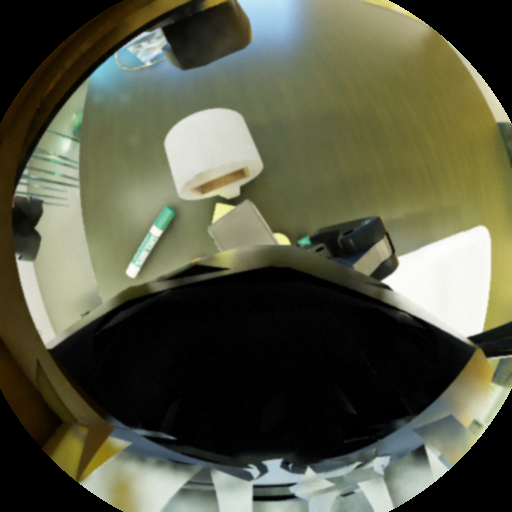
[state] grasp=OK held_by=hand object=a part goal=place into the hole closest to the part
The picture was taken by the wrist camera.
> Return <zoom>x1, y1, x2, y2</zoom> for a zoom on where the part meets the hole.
<zoom>160, 150, 280, 270</zoom>
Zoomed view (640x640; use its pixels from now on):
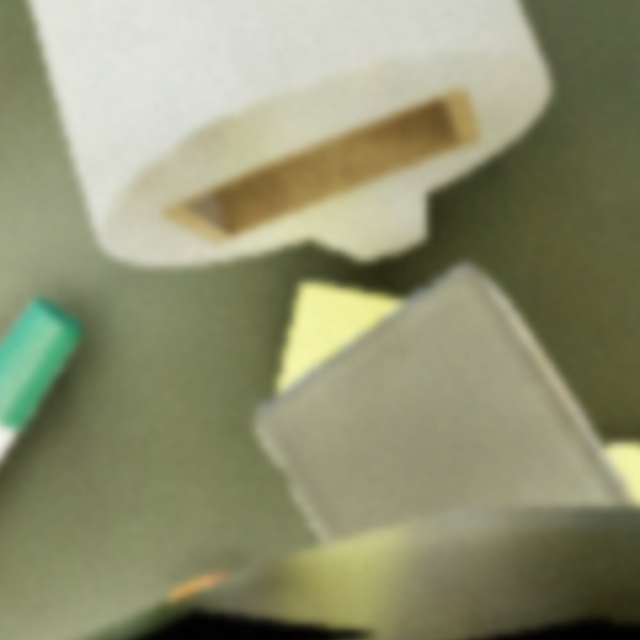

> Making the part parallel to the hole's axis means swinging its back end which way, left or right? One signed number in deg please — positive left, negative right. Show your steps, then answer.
Leading end at (378, 348)
30 mm back along its center line: (467, 489)
If it were straight, that would be at (436, 506)
The difference has a component of 34.7 px right
At about 5.74 px/mm, that's 34.7 / 5.74 = 6.0 mm
Its back end leans asin(6.0 / 30) = 12° that way, so its leading end points left
So: 12

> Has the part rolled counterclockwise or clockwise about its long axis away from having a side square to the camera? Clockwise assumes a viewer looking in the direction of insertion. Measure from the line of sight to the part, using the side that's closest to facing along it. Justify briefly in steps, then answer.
Across its leading end, its midline runs from (278, 420) to (484, 275)
Square to the camera, that would run from (270, 417) to (487, 281)
So it's rolled about 10° counterclockwise
So: counterclockwise

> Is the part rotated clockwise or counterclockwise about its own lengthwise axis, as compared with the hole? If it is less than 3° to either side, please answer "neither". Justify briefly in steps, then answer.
Across its leading end, its midline runs from (278, 420) to (484, 275)
Matched to the hole, that would run from (273, 418) to (486, 278)
So it's rolled about 6° counterclockwise
So: counterclockwise

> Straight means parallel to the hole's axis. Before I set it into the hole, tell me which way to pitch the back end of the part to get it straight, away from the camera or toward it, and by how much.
Away from the camera by 10°

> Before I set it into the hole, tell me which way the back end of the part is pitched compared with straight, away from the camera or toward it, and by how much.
Toward the camera by 10°

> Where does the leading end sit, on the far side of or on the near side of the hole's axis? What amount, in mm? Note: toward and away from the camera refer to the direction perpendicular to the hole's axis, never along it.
Hard to tell from this view: probably between 2.0 mm to the far side and 16.0 mm to the far side. I'd look again from closer, or from another side.

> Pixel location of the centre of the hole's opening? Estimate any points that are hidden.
(328, 171)

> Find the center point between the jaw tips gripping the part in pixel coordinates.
(556, 637)

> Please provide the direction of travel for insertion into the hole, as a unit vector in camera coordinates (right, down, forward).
[-0.34, -0.94, -0.10]

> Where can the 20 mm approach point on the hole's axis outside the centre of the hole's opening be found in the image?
(365, 273)

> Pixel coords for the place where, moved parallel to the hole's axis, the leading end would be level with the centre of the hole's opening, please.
(320, 184)

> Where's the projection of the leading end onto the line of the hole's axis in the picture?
(389, 339)
